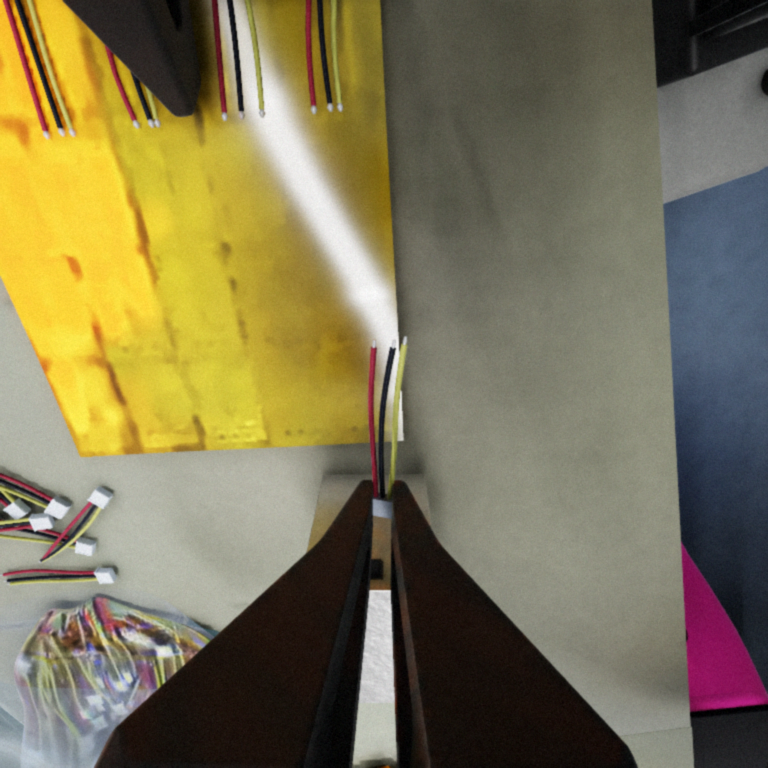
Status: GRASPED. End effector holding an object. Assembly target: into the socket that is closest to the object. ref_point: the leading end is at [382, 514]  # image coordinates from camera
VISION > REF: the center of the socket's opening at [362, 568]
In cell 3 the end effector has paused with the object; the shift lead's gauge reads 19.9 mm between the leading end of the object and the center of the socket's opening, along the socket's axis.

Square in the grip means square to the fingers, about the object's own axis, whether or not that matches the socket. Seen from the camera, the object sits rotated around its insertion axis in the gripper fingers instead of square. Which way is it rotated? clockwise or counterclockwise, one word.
clockwise
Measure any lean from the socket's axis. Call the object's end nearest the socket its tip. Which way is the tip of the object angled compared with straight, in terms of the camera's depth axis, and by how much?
Away from the camera, 5°
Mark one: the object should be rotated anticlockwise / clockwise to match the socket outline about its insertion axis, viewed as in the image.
anticlockwise
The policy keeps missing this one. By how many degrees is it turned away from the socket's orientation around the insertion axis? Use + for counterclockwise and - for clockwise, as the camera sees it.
-13°
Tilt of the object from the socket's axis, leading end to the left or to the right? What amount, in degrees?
1° left
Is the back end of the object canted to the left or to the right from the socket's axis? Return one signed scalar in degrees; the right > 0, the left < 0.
1
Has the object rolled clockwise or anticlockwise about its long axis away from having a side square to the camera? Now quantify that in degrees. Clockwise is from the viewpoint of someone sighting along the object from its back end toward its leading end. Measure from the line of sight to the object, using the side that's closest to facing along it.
13° clockwise
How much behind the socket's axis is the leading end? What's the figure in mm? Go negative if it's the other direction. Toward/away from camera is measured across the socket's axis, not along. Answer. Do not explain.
0.1
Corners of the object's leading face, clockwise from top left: [372, 508], [394, 512], [392, 520], [369, 515]
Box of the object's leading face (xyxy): [369, 508, 394, 520]
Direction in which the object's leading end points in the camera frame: [-0.01, 0.87, 0.50]
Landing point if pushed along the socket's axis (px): [382, 567]
